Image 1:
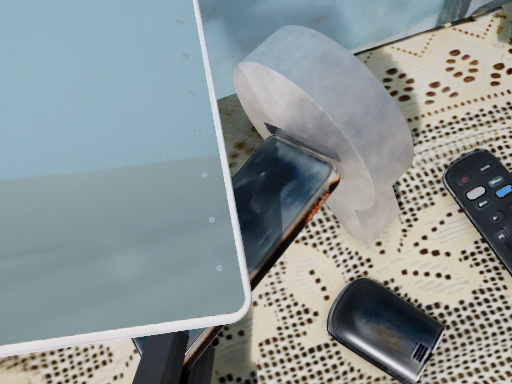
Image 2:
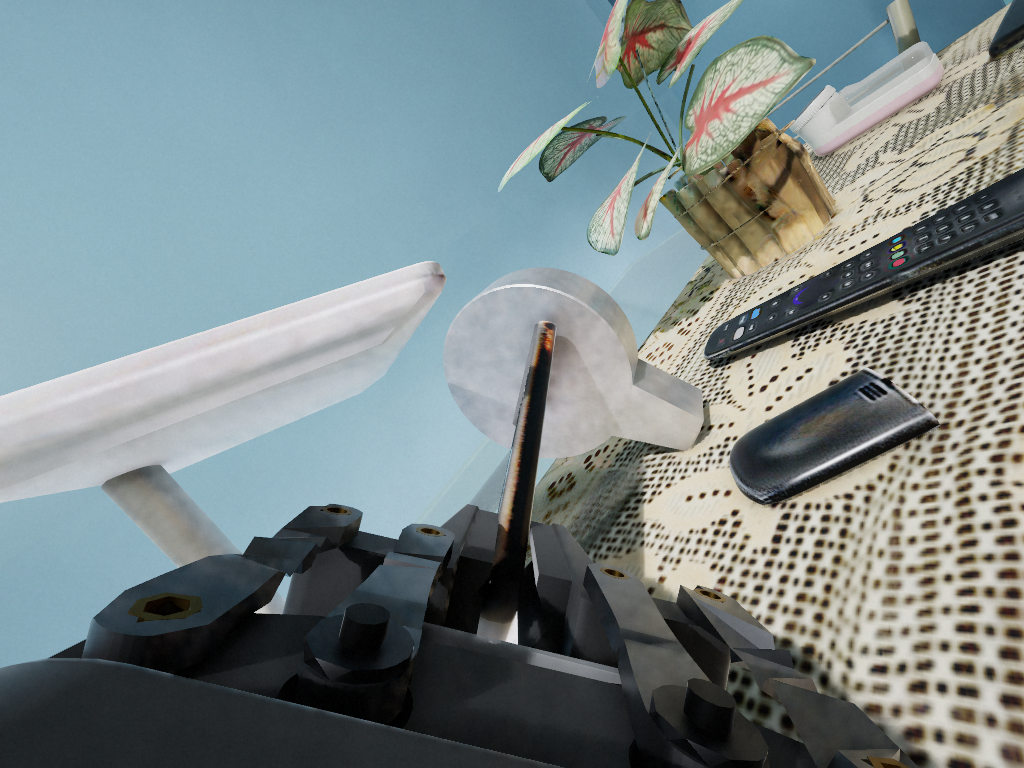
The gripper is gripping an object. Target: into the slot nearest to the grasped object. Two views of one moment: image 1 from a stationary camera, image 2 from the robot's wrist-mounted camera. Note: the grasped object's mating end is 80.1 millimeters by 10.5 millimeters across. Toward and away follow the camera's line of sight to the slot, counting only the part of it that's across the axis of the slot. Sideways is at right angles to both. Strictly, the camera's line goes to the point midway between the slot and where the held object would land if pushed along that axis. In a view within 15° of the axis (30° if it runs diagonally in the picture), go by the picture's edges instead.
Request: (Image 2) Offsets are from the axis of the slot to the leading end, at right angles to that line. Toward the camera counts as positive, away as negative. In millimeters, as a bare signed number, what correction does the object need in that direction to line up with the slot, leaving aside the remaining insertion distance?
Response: -10.7
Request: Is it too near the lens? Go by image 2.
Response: Yes
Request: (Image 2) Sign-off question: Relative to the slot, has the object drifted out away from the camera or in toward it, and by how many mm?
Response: In toward the camera, 10.7 mm
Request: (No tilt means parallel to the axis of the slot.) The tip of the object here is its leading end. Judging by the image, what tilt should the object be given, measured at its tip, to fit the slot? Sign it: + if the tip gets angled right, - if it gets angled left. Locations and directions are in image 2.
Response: 12°
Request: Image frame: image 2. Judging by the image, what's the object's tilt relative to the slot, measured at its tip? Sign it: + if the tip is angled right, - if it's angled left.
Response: -12°
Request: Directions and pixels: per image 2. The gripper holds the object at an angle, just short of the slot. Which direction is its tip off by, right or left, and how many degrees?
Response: Left, 12 degrees
